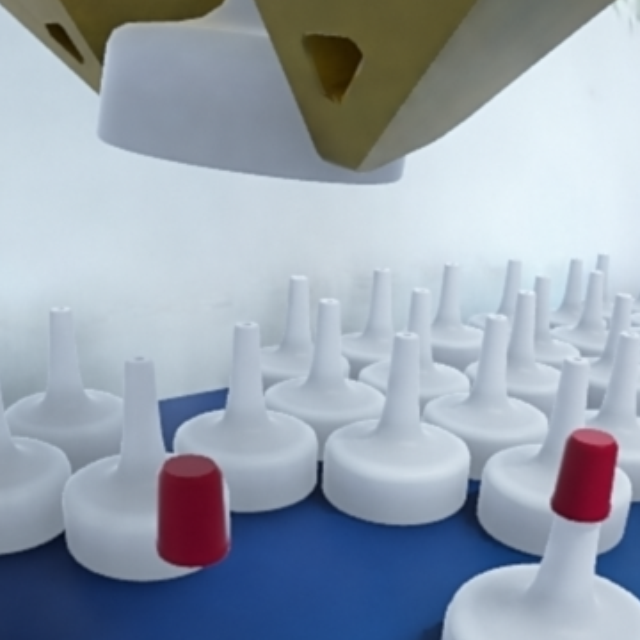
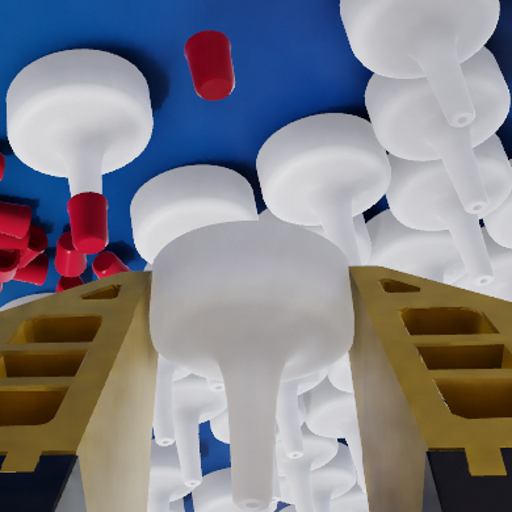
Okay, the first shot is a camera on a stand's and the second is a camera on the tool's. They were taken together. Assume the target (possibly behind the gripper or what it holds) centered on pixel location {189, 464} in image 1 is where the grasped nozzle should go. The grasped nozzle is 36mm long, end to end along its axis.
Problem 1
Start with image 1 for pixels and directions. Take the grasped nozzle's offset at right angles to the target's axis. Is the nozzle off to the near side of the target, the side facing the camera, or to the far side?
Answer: far
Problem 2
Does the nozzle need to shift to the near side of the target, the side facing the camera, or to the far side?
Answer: near
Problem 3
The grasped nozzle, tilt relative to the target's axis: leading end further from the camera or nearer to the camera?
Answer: further
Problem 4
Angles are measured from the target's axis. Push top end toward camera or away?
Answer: away
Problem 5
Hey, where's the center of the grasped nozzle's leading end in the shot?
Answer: (249, 150)
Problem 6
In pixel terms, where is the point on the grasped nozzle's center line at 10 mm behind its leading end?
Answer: (265, 56)
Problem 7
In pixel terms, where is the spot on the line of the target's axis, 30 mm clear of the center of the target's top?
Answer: (187, 179)
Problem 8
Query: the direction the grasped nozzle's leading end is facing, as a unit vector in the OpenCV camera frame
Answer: [-0.18, 0.92, 0.36]
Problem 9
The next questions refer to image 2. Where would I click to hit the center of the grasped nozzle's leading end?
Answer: (251, 276)
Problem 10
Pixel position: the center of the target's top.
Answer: (215, 89)
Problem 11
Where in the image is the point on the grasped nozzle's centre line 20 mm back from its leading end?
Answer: (251, 394)
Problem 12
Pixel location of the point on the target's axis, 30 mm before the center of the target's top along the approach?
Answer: (244, 232)
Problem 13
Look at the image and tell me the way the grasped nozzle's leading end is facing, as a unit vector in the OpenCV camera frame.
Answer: [0.03, -0.75, 0.66]
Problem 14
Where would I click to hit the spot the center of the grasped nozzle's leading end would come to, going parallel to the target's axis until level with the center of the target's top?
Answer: (219, 119)
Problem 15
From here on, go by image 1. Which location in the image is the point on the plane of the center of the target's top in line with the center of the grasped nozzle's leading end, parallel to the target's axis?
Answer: (244, 445)
